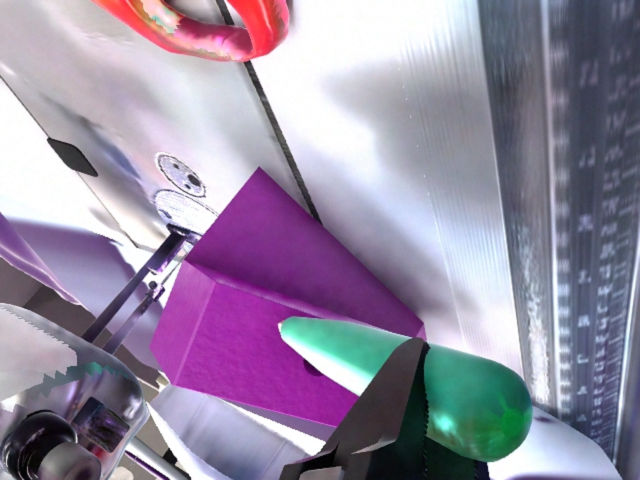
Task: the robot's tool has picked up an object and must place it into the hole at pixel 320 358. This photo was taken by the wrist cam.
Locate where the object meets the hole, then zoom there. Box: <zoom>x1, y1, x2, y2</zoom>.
<zoom>160, 230, 370, 440</zoom>
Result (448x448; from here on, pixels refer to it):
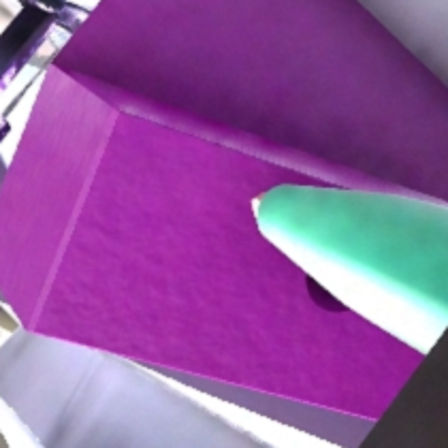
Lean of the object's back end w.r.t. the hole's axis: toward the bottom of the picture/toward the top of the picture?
up
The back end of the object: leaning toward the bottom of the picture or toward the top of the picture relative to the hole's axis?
up
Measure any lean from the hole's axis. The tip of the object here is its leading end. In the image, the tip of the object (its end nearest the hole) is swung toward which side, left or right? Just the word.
left
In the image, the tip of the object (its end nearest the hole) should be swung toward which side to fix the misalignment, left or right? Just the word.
right
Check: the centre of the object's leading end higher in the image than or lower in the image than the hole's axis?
higher
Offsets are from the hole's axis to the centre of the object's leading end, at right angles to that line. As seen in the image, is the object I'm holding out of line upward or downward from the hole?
upward
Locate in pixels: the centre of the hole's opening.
(341,274)
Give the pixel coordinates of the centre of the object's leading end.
(255,201)
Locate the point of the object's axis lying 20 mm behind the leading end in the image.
(319,228)
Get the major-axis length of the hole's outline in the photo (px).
79 px
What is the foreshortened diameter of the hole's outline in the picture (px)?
67 px
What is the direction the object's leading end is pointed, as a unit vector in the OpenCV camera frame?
[-0.47, -0.06, 0.88]
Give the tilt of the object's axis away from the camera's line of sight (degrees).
27 deg
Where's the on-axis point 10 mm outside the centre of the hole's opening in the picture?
(371,295)
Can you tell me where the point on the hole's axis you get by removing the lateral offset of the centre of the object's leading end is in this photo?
(348,279)
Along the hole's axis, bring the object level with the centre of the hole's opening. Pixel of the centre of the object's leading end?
(249,197)
